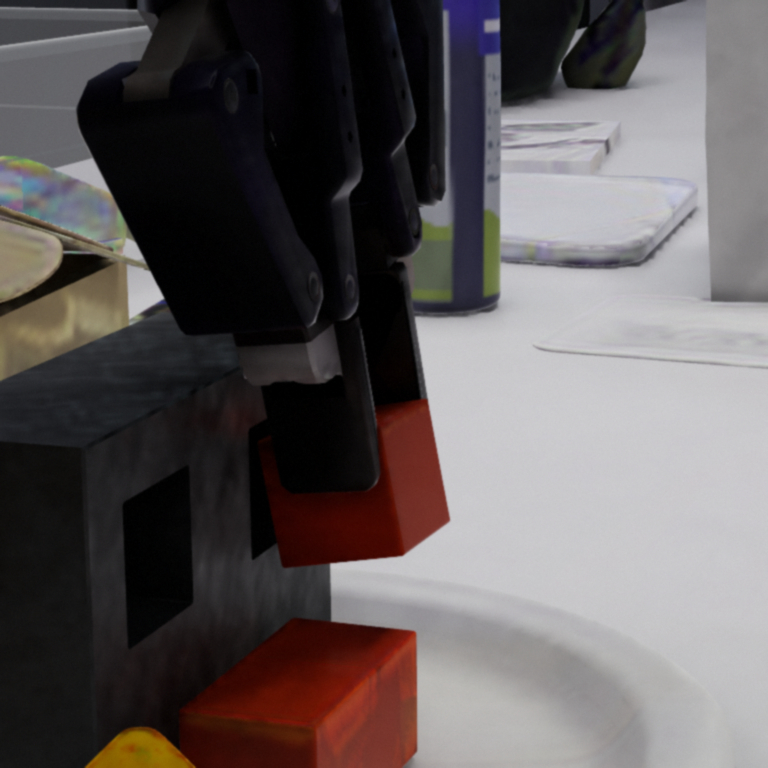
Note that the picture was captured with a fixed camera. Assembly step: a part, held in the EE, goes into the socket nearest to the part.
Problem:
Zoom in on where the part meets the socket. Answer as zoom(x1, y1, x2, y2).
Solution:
zoom(130, 310, 490, 670)
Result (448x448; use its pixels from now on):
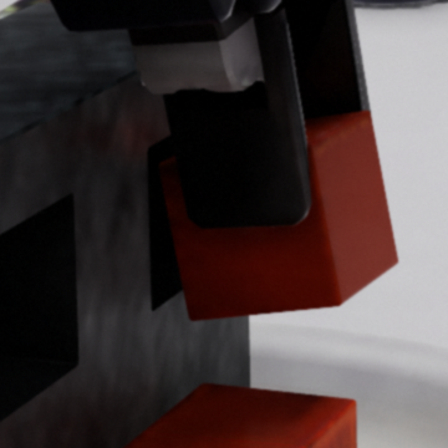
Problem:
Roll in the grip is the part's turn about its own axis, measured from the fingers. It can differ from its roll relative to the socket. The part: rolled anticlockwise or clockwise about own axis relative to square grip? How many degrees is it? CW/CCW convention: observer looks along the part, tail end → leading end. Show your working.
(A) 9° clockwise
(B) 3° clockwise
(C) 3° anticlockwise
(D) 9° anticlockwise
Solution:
Across its leading end, its midline runs from (191, 145) to (221, 300)
Square in the fingers, that would run from (185, 149) to (226, 295)
So it's rolled about 9° clockwise
So: A
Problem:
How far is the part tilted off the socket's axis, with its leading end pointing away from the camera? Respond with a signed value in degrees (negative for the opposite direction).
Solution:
5
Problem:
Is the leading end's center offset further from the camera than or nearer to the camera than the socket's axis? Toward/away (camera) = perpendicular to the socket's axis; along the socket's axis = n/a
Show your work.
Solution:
Leading end at (206, 223), socket at (182, 209)
Gap along the axis ≈ 5.1 mm
Pushed straight in, it lands at (179, 220)
Its miss has a component of 2.5 px nearer to the camera
Scale that way ≈ 2.14 px/mm
Offset = 2.5 / 2.14 = 1.2 mm
So: nearer
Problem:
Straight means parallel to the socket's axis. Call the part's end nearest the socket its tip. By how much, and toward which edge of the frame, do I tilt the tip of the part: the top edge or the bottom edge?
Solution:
10° toward the top edge
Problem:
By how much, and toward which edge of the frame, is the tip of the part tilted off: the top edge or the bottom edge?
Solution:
10° toward the bottom edge
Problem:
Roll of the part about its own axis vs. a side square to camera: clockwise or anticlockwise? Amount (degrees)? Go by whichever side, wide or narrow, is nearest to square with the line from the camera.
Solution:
anticlockwise, 11°
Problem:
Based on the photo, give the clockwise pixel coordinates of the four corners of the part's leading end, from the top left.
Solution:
(156, 163), (224, 128), (253, 279), (187, 322)
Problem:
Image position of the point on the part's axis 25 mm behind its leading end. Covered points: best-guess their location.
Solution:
(337, 208)
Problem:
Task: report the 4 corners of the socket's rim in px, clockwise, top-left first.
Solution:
(147, 148), (212, 109), (216, 265), (151, 312)
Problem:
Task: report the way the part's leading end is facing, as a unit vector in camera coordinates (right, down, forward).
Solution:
[-0.91, 0.12, 0.40]
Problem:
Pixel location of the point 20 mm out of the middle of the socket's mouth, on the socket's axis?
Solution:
(290, 218)
